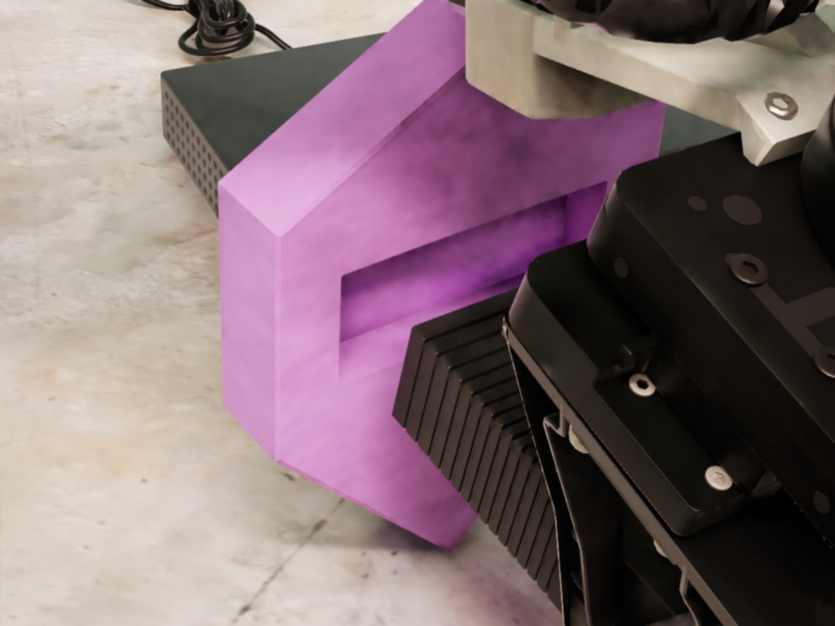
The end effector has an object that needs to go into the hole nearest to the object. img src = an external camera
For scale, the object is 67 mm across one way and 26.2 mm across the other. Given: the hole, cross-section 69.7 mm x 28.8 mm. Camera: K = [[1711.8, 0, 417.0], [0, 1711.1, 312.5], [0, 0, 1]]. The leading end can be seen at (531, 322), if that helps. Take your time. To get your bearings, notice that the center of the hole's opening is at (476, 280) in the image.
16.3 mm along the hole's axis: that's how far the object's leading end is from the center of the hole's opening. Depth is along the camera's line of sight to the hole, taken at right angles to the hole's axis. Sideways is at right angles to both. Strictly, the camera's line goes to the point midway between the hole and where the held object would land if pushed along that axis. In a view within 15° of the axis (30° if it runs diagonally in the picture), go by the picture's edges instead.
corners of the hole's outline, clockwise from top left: (341, 274), (608, 178), (593, 285), (337, 386)
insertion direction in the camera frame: [-0.58, -0.51, 0.64]
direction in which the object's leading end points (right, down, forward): [-0.57, -0.62, 0.54]
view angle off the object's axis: 60 degrees
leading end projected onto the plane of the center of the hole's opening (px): (484, 283)

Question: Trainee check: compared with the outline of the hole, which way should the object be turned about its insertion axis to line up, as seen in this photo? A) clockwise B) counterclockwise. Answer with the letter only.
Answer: B

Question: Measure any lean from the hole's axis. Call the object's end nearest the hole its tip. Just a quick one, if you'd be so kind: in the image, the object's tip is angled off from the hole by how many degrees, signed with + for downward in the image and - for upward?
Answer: -5°

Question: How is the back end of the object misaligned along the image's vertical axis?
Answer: Tilted down

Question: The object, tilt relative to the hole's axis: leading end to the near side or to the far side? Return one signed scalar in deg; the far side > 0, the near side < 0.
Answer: -7

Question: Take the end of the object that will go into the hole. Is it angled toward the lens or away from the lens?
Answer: Toward the lens

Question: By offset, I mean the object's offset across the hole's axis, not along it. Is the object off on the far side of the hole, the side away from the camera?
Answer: Yes

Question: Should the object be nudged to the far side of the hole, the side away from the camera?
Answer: No
